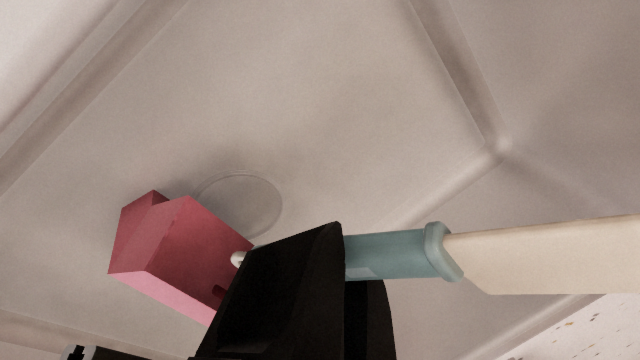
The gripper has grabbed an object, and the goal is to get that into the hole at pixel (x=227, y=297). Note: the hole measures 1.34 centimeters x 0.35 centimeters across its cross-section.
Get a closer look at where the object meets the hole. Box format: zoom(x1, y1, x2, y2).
zoom(160, 190, 310, 340)
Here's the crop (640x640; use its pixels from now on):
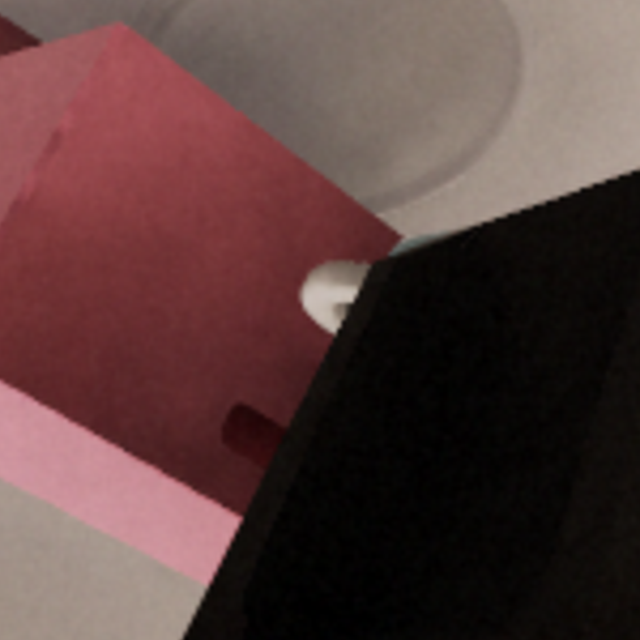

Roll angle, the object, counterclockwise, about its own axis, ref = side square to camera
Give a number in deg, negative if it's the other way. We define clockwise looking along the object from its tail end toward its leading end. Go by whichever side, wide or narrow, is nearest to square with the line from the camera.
-31

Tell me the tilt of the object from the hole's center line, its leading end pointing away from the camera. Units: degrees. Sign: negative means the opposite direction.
+1
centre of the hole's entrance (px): (288, 456)
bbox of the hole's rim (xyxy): [220, 404, 351, 506]
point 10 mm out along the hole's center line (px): (373, 456)
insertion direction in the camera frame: [-0.78, 0.19, 0.59]
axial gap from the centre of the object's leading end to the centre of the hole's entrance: 4.2 mm
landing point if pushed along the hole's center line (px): (295, 319)
